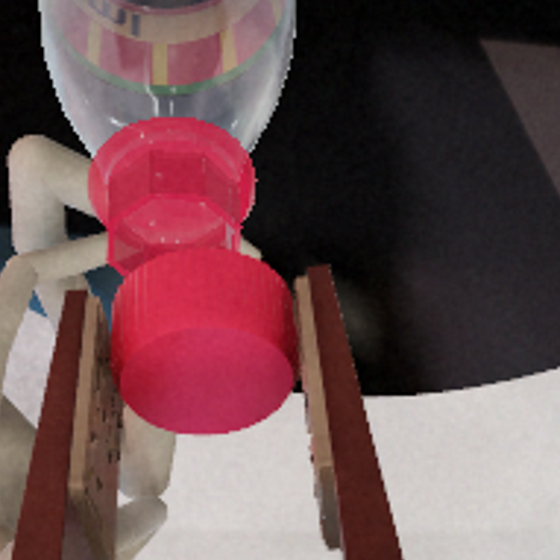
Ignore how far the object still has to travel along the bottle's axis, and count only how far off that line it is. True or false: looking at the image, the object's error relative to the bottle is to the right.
True
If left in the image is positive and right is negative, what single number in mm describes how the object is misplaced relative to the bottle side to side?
-4.5 mm
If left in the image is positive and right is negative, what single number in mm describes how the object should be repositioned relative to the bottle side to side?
+4.5 mm
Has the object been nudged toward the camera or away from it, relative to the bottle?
Away from it
